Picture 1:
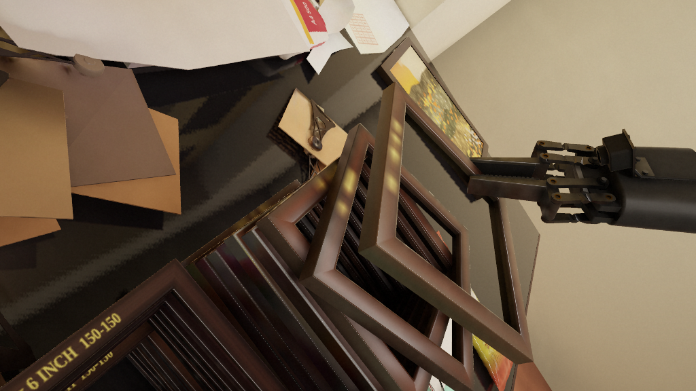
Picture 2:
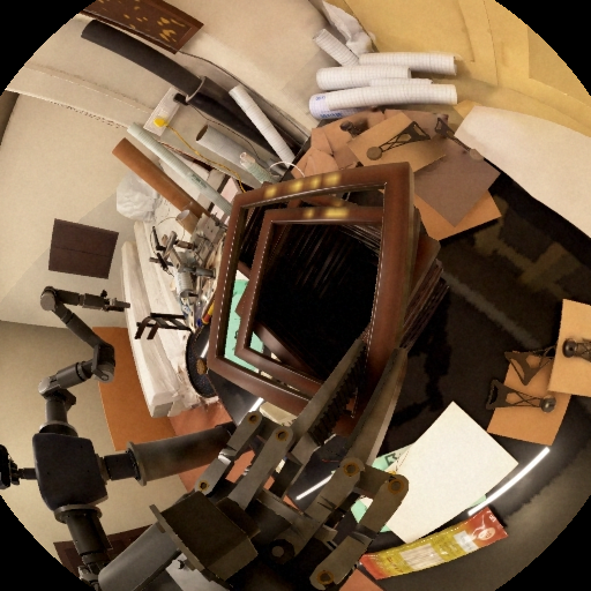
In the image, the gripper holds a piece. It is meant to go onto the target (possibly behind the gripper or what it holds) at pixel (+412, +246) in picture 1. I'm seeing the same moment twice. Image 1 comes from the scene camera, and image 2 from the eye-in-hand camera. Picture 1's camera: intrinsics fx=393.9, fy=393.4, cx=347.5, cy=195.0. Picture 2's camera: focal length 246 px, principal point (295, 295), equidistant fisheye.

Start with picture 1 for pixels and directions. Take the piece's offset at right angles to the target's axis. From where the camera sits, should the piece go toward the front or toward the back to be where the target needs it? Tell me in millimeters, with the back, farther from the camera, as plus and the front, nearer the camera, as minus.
-6 mm
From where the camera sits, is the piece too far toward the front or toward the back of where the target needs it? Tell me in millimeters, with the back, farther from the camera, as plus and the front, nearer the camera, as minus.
+6 mm
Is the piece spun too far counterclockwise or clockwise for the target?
Counterclockwise
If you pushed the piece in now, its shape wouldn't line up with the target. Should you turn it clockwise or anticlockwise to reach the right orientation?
Turn it clockwise.
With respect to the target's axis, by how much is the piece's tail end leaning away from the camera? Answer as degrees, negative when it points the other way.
0
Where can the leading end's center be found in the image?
(445, 219)
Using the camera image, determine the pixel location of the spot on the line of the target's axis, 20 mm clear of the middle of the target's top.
(431, 238)
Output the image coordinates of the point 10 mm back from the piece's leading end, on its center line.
(455, 215)
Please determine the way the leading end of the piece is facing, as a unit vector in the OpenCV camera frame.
[-0.70, 0.41, 0.59]
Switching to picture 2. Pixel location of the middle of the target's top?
(308, 296)
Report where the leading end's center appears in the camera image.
(294, 289)
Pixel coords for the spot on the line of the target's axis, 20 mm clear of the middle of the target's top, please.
(295, 293)
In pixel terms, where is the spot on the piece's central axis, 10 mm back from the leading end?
(286, 287)
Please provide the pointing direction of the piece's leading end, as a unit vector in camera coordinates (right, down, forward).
[0.61, 0.11, 0.79]
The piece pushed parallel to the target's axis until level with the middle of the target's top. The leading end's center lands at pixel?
(318, 294)
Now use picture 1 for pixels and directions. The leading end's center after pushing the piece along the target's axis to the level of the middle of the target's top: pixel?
(411, 235)
